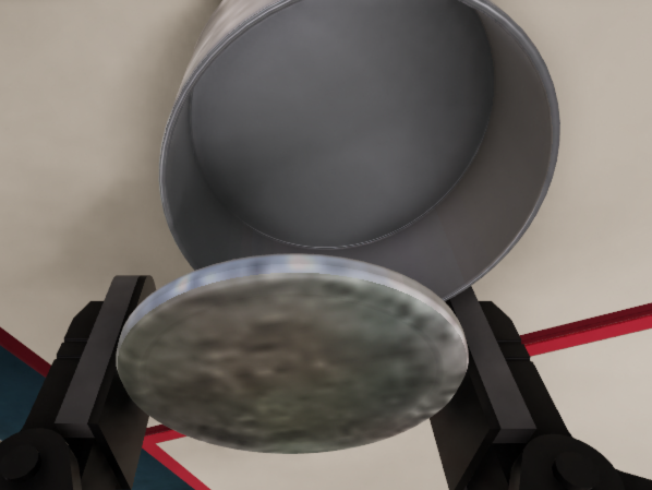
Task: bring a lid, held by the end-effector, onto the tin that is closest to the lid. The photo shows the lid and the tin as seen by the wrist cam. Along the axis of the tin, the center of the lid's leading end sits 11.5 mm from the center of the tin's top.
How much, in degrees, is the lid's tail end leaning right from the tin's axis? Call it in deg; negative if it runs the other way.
0
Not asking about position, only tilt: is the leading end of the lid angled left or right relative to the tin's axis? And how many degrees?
0°
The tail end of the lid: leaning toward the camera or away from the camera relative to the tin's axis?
Away
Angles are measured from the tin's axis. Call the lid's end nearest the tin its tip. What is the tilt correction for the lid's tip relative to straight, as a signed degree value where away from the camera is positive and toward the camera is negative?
+5°
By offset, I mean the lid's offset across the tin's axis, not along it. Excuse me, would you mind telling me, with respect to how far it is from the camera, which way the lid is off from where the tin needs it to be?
Too far from the camera
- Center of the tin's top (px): [350, 205]
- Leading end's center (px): [289, 373]
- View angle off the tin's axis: 35°
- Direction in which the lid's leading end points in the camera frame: [0.02, -0.78, 0.62]
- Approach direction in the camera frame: [0.02, -0.73, 0.68]
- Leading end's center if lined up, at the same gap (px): [359, 254]
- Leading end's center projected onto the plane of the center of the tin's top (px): [288, 324]
